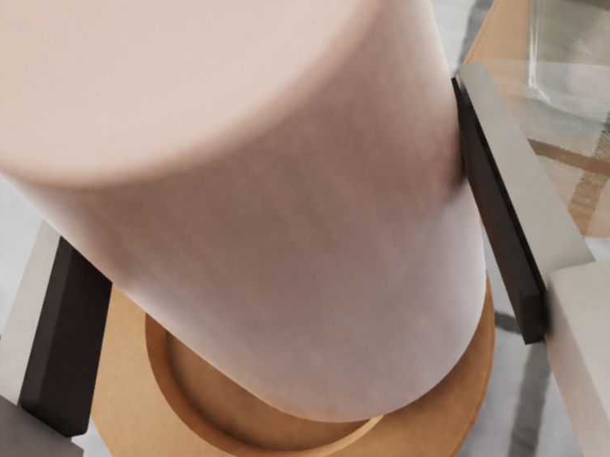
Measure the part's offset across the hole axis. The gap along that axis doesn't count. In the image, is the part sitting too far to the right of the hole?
Yes
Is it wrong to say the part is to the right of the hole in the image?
No
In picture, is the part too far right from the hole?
Yes
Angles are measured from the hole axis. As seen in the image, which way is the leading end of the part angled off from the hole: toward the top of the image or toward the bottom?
bottom
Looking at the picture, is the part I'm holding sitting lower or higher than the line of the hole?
higher
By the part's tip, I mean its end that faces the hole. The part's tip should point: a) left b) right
a
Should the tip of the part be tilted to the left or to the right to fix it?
The tip should be tilted to the left.
